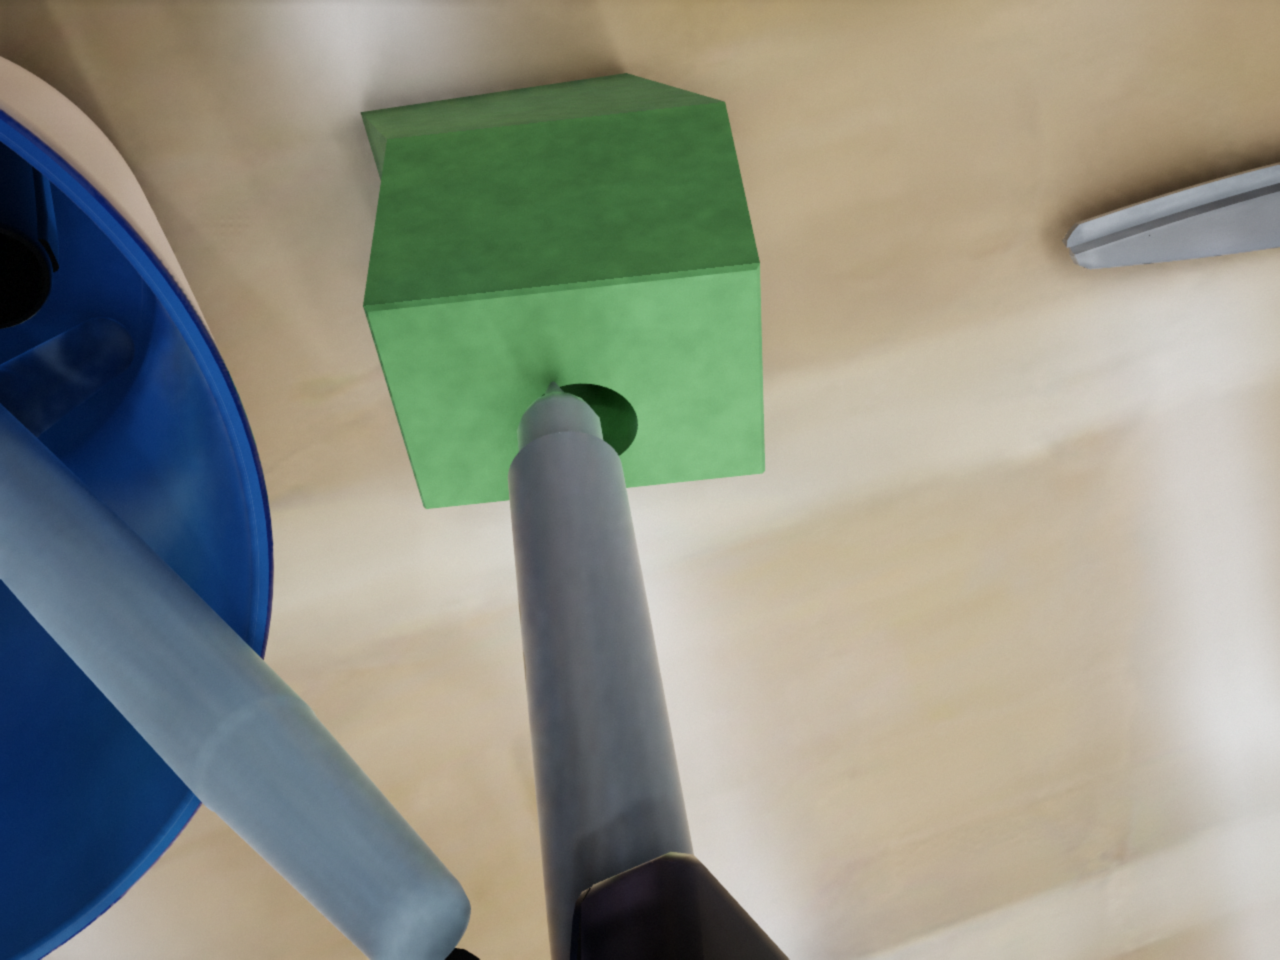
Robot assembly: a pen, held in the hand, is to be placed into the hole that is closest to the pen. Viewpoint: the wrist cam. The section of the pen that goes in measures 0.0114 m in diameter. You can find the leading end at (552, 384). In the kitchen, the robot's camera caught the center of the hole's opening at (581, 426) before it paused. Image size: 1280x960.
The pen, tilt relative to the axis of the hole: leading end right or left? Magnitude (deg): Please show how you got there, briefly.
Leading end at (552, 384)
50 mm back along its center line: (605, 765)
If it were straight, that would be at (562, 792)
The difference has a component of 44.0 px right
At about 12.59 px/mm, that's 44.0 / 12.59 = 3.5 mm
Its tail end leans asin(3.5 / 50) = 4° that way, so its leading end points left
So: 4 degrees left

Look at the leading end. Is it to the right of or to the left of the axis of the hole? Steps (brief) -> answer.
Leading end at (552, 384), hole at (581, 426)
Gap along the axis ≈ 0.2 mm
Pushed straight in, it lands at (552, 383)
Its miss has a component of 26.6 px left
Scale that way ≈ 9.15 px/mm
Offset = 26.6 / 9.15 = 2.9 mm
So: Left

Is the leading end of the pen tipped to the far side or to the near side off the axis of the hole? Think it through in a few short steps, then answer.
If it were straight, the pen would be seen about 41° from end-on
It's seen about 37° from end-on
Its tail end leans 41 - 37 = 4° to the near side, so its leading end points to the far side
So: Far side

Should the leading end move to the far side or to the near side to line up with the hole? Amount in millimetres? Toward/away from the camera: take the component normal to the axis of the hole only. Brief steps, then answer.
Leading end at (552, 384), hole at (581, 426)
Gap along the axis ≈ 0.2 mm
Pushed straight in, it lands at (552, 383)
Its miss has a component of 44.1 px to the near side
Scale that way ≈ 6.82 px/mm
Offset = 44.1 / 6.82 = 6.5 mm
So: 6.5 mm to the far side
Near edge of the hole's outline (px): (580, 383)
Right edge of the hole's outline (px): (638, 425)
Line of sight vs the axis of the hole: 43 degrees
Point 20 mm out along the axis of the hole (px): (587, 561)
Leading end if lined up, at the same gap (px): (581, 427)
